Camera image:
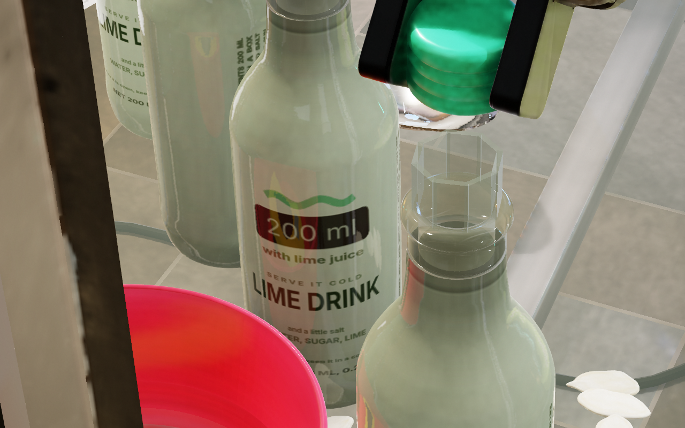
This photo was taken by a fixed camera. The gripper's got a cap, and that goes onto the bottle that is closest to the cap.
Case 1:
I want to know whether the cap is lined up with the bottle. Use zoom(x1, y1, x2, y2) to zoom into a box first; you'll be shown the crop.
zoom(330, 0, 570, 240)
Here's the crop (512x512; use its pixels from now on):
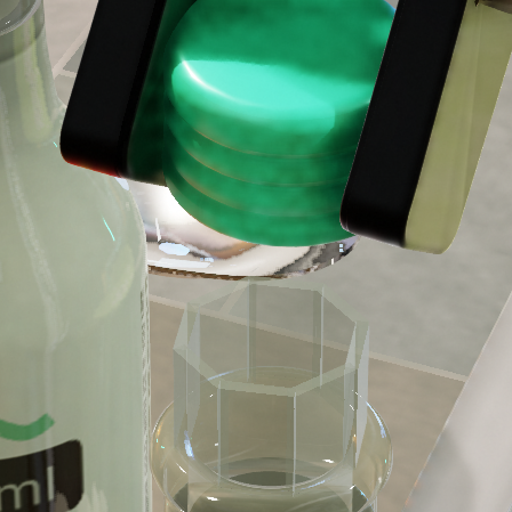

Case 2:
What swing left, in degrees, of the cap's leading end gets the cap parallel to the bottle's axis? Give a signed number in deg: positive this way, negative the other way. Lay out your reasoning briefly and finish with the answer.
Leading end at (288, 173)
10 mm back along its center line: (290, 95)
If it were straight, that would be at (289, 93)
The difference has a component of 1.1 px right
At about 9.88 px/mm, that's 1.1 / 9.88 = 0.1 mm
Its tail end leans asin(0.1 / 10) = 1° that way, so its leading end points left
Answer: -1

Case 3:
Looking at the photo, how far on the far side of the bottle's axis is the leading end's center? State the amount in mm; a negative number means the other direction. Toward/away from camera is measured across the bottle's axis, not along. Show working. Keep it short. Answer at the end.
Leading end at (288, 173), bottle at (271, 335)
Gap along the axis ≈ 13.0 mm
Pushed straight on, it lands at (287, 273)
Its miss has a component of 62.0 px away from the camera
Scale that way ≈ 5.88 px/mm
Offset = 62.0 / 5.88 = 10.5 mm
Answer: +10.5

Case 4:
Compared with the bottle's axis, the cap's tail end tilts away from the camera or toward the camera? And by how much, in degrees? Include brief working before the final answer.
Leading end at (288, 173)
10 mm back along its center line: (290, 95)
If it were straight, that would be at (289, 93)
The difference has a component of 2.2 px toward the camera
At about 5.66 px/mm, that's 2.2 / 5.66 = 0.4 mm
Its tail end leans asin(0.4 / 10) = 2° that way, so its leading end points away from the camera
Answer: toward, 2 degrees

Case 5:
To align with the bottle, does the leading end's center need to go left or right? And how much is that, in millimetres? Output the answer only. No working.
left, 1.6 mm

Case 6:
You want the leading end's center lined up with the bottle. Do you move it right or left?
left

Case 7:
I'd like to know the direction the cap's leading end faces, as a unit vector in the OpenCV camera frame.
[0.02, 0.74, 0.67]
